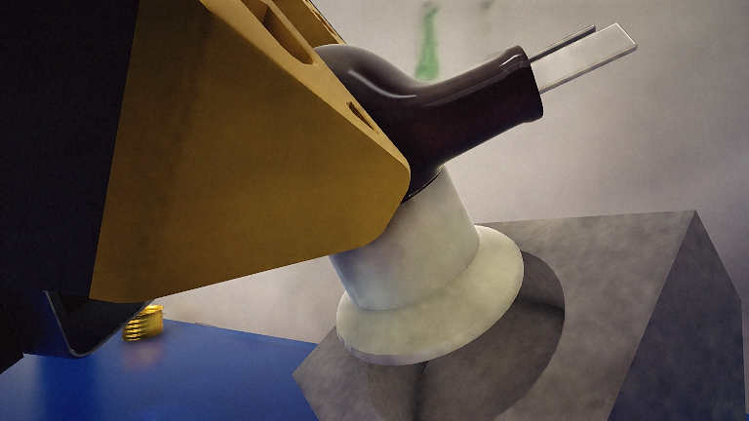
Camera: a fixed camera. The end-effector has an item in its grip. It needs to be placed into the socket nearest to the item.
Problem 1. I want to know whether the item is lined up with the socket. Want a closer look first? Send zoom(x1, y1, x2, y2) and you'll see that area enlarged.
zoom(329, 1, 749, 421)
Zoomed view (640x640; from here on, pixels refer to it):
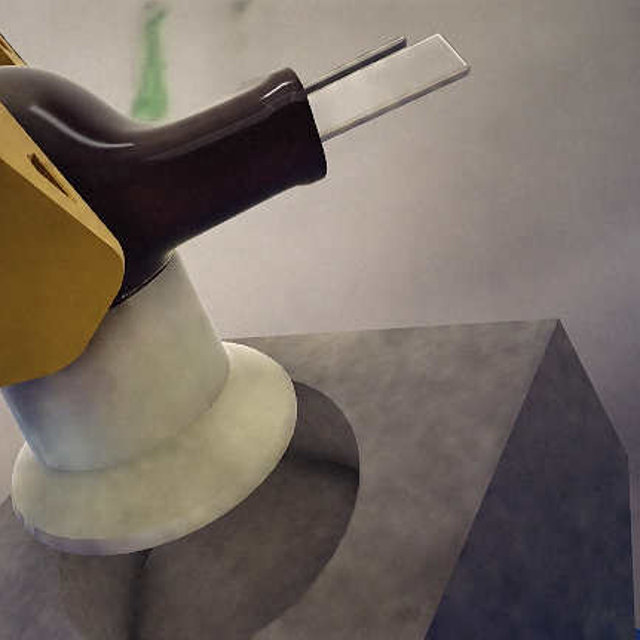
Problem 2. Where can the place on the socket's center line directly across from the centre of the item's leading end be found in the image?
[163, 462]
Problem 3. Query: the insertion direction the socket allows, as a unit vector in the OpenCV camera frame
[0.61, 0.75, 0.24]
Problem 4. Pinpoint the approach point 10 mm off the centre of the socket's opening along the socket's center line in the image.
[149, 445]
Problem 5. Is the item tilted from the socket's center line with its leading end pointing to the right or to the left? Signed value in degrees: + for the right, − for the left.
-11
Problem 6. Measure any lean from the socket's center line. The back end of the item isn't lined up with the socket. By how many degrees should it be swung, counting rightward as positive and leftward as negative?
-11°
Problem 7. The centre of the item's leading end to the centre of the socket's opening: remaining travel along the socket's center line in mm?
6.4 mm
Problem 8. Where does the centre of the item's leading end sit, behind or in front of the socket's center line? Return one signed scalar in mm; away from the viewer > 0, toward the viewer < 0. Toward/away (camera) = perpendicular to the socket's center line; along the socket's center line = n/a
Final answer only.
9.8
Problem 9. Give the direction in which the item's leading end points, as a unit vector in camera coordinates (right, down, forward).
[0.44, 0.85, 0.30]
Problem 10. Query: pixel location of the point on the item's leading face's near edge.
[217, 524]
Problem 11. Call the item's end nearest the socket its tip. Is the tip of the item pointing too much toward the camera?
No
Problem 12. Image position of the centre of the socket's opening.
[187, 491]
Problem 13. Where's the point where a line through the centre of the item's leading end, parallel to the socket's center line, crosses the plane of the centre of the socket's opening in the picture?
[166, 460]
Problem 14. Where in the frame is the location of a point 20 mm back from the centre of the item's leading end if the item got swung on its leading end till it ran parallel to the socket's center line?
[72, 345]
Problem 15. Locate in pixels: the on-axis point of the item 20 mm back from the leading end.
[94, 334]
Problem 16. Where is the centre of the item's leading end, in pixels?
[145, 434]
